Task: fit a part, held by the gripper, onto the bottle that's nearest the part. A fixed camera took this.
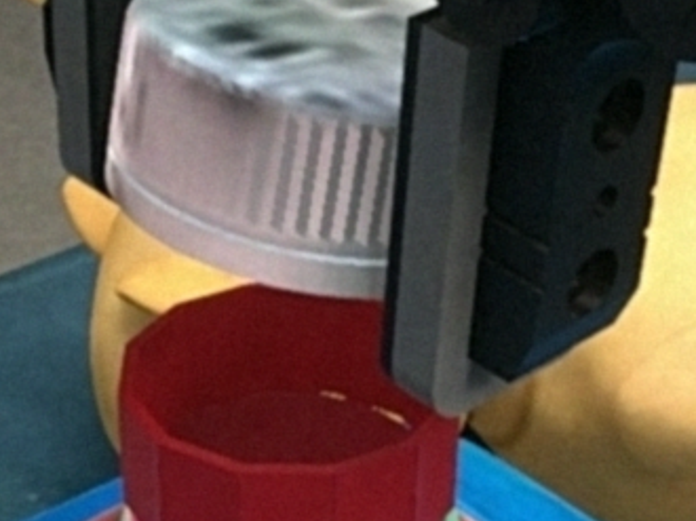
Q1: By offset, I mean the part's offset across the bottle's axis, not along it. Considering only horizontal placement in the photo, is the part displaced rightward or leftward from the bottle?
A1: It's displaced rightward.

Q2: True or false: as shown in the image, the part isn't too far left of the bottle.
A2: True

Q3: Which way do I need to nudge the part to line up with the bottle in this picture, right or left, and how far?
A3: Left, 2.6 mm

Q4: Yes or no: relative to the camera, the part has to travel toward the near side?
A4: Yes

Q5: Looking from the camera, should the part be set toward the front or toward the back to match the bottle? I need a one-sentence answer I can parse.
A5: It should be set toward the front.

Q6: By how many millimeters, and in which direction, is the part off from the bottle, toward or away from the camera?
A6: 2.3 mm away from the camera

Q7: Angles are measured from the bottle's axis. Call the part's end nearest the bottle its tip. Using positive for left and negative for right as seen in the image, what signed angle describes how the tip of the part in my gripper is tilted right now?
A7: 8.0°

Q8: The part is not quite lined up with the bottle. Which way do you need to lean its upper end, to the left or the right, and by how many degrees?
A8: To the left, 8.0°

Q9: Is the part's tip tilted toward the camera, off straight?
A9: Yes.

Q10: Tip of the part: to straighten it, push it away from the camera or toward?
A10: Away

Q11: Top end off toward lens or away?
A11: away
